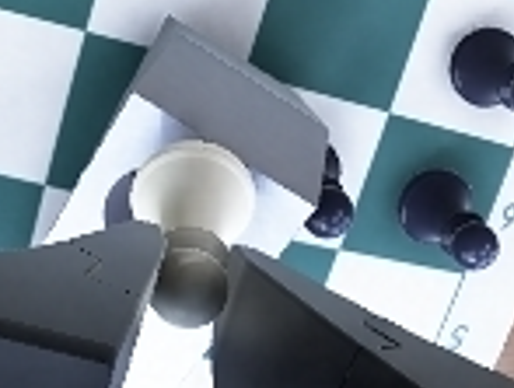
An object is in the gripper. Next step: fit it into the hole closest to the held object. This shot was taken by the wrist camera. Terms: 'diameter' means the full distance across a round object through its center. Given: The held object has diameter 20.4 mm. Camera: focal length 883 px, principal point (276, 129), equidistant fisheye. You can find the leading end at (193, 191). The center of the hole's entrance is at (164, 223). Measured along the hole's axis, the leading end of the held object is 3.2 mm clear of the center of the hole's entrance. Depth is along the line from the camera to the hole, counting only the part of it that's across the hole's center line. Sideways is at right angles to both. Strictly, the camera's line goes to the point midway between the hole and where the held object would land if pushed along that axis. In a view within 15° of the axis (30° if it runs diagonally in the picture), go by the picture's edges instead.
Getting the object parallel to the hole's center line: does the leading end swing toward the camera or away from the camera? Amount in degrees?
away, 1.4 deg
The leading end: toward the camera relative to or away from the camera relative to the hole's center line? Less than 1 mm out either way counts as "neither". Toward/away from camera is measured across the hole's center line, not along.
toward
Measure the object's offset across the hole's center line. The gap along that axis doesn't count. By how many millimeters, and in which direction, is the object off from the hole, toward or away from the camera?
9.8 mm toward the camera
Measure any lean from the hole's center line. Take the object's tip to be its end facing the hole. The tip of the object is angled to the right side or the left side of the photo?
It is angled to the left side.
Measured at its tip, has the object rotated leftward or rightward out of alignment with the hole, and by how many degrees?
Leftward, 11.1°
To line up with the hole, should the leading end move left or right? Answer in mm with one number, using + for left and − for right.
+2.1
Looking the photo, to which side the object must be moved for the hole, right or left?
Left
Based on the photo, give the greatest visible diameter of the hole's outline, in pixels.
128 px
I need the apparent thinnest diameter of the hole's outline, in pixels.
109 px
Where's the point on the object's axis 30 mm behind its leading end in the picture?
(187, 303)
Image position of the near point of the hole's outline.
(189, 171)
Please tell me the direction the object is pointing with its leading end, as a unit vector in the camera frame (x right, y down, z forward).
[-0.05, -0.46, 0.89]
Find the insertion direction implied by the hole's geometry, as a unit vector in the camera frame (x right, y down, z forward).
[0.11, -0.36, 0.93]
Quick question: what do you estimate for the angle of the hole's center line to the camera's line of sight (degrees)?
30.7 deg
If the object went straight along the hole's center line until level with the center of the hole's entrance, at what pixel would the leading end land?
(196, 183)
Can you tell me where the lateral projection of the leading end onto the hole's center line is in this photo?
(160, 231)
